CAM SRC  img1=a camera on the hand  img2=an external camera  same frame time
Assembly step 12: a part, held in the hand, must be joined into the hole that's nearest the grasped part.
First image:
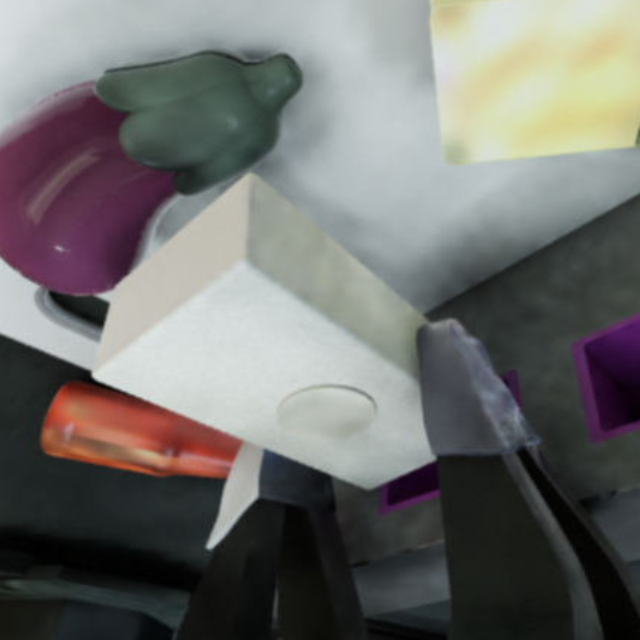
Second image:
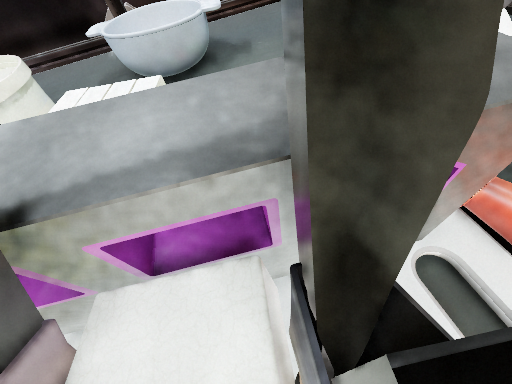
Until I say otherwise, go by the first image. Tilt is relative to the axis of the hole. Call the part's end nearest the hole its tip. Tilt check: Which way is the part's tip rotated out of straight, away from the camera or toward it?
The tip is rotated 7° away from the camera.

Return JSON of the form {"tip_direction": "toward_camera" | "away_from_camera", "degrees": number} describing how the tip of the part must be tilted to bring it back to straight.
{"tip_direction": "toward_camera", "degrees": 7}

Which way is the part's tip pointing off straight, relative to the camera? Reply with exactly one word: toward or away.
away

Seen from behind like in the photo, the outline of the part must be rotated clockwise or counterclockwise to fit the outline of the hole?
clockwise

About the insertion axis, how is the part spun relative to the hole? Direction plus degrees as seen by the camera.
CCW 6°

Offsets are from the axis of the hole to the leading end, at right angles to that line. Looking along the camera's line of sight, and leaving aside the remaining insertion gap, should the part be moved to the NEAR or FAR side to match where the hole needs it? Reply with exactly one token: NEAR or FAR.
FAR

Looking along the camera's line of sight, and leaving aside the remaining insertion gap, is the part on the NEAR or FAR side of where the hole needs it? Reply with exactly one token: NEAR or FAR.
NEAR

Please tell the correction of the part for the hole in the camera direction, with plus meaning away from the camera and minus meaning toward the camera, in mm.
+1.5 mm

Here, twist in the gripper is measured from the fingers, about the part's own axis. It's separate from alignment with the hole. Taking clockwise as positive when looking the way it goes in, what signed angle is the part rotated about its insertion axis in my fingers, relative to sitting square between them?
-6°
